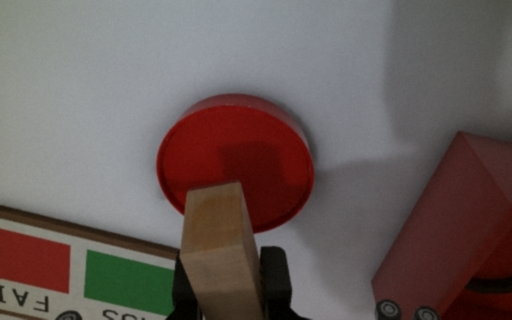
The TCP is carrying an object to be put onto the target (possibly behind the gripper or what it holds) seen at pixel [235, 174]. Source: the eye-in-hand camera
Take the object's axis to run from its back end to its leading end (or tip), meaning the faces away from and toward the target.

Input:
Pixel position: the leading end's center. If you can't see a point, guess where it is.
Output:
(228, 233)

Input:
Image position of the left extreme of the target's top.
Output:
(160, 161)

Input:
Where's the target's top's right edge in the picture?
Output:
(308, 186)

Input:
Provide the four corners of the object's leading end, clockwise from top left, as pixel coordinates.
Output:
(189, 187), (238, 178), (262, 271), (220, 278)

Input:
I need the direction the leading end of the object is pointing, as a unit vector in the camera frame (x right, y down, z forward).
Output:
[-0.07, -0.55, 0.83]

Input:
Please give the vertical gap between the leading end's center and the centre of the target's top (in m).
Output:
0.0279 m

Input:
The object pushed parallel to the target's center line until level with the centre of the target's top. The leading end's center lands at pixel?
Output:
(237, 183)

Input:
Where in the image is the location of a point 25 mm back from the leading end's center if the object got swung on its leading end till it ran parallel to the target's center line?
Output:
(218, 293)

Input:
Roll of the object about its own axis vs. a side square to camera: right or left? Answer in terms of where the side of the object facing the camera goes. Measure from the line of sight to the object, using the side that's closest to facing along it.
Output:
left

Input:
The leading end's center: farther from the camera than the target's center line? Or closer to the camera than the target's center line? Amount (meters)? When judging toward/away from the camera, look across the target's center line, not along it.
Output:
farther, 0.0044 m

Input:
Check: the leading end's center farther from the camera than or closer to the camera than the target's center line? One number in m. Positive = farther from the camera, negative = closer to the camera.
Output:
0.0044

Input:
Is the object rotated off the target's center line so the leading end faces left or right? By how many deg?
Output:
left, 7.3 degrees

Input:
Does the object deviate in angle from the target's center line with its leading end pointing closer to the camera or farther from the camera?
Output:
farther

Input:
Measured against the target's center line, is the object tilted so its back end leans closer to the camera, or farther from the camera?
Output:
closer

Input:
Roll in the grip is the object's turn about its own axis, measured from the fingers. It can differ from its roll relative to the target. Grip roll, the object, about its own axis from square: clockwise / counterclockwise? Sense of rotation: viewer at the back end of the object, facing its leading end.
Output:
counterclockwise

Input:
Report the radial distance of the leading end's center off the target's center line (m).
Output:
0.0046 m
